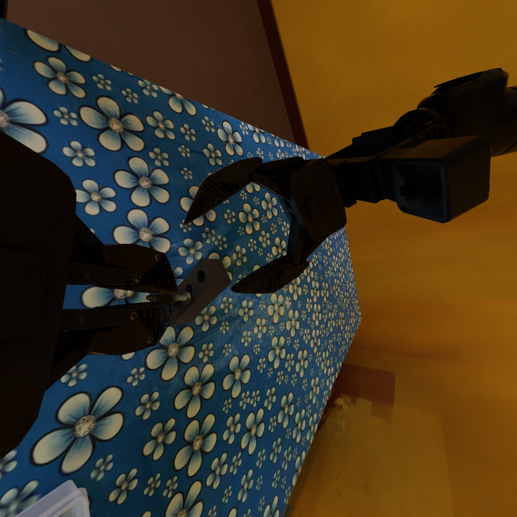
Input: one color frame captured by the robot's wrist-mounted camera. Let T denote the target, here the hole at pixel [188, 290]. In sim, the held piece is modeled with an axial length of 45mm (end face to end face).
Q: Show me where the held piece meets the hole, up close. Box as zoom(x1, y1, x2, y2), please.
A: zoom(140, 250, 240, 350)
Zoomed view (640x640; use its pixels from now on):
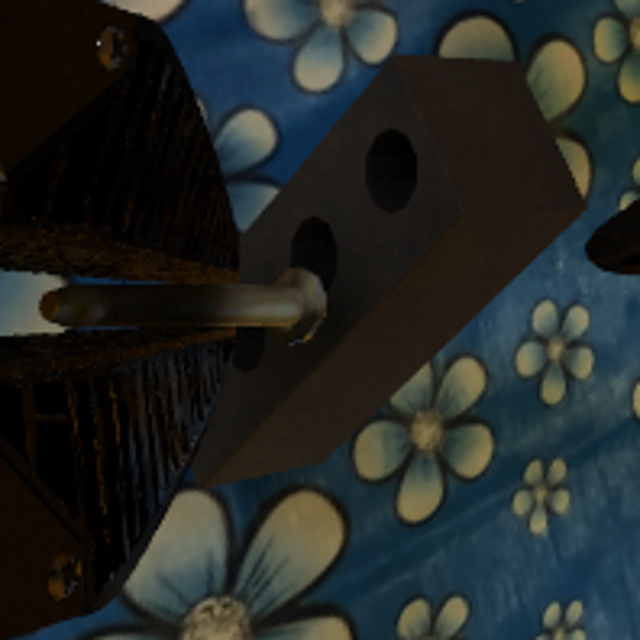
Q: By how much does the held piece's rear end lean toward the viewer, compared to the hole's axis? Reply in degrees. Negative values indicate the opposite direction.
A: 14
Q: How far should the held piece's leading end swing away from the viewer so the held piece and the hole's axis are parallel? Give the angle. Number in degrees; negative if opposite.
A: -14
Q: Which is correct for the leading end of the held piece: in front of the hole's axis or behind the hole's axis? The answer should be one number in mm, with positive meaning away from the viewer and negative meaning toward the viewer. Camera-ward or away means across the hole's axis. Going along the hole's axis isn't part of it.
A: -7.3
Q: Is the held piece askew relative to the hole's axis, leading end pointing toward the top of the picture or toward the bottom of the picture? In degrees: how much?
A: down, 5°
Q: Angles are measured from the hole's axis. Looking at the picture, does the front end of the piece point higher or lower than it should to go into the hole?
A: lower
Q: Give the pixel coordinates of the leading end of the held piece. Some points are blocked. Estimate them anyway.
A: (306, 305)
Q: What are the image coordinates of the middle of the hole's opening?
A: (313, 256)
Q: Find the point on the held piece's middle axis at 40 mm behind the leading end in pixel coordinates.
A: (83, 305)
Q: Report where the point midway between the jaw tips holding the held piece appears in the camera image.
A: (206, 305)
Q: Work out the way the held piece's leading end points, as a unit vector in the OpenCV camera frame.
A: [0.42, 0.16, 0.89]
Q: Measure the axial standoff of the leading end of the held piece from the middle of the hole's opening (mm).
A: 6.6 mm
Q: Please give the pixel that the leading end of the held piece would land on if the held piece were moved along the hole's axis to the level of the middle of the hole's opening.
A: (343, 301)
